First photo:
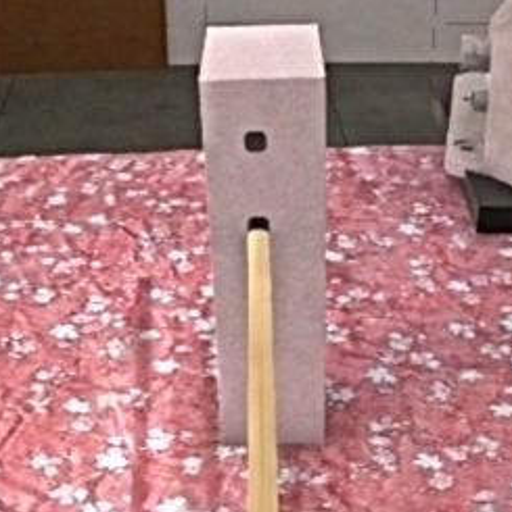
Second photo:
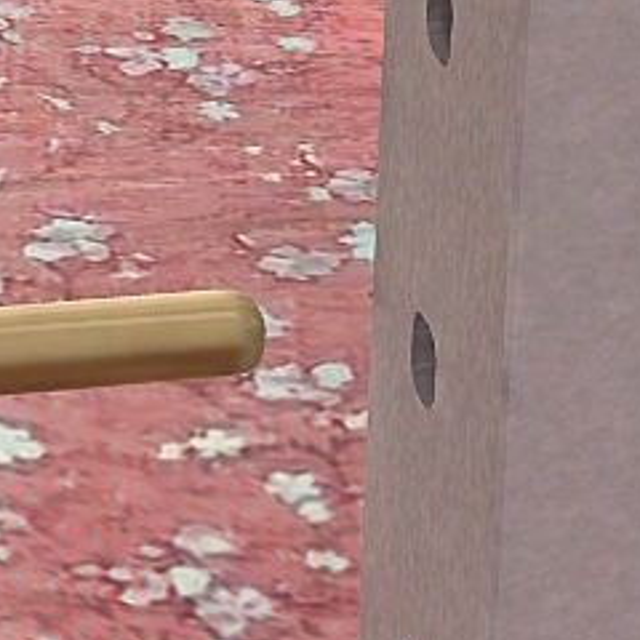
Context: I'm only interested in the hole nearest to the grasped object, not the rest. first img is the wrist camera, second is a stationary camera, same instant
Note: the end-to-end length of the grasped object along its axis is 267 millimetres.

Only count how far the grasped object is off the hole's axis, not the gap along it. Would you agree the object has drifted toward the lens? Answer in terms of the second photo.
Yes
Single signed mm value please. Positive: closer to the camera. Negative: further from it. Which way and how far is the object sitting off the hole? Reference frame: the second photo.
2.1
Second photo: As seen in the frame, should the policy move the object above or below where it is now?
Below
